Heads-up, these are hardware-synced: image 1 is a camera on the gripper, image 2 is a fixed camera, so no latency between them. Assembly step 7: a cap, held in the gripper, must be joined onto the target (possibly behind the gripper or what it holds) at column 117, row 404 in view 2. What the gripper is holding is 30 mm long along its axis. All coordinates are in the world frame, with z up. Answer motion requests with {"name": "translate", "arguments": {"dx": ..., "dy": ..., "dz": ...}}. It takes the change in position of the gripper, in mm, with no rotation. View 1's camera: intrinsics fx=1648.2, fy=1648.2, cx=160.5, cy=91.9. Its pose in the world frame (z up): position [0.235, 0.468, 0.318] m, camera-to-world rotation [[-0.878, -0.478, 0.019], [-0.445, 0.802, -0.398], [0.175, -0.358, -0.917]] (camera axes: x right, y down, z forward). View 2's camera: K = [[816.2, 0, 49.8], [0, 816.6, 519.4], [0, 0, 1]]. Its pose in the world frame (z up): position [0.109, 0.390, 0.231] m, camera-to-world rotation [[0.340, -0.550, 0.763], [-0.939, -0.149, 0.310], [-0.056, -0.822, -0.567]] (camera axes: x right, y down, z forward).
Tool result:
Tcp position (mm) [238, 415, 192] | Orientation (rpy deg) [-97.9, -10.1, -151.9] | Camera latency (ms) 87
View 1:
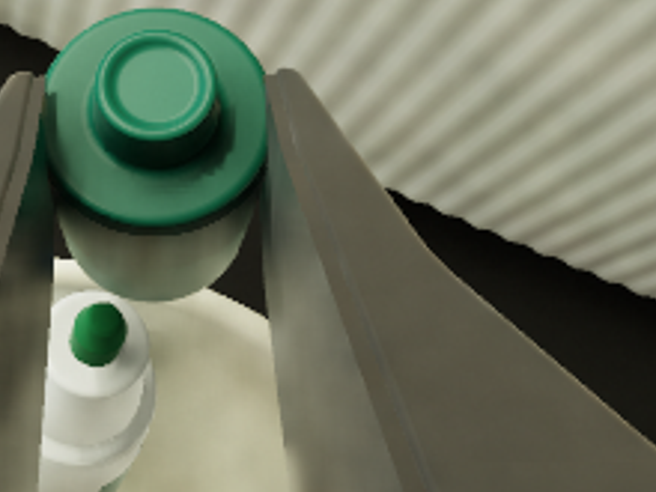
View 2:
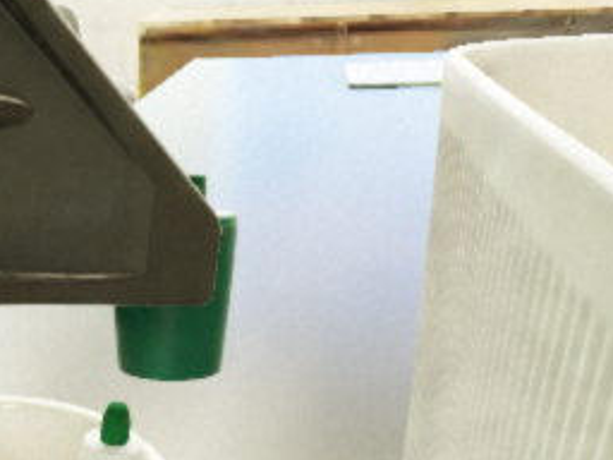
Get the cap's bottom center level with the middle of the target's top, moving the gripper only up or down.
{"name": "translate", "arguments": {"dx": 0, "dy": 0, "dz": -7}}
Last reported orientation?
[-97.9, -10.1, -151.9]
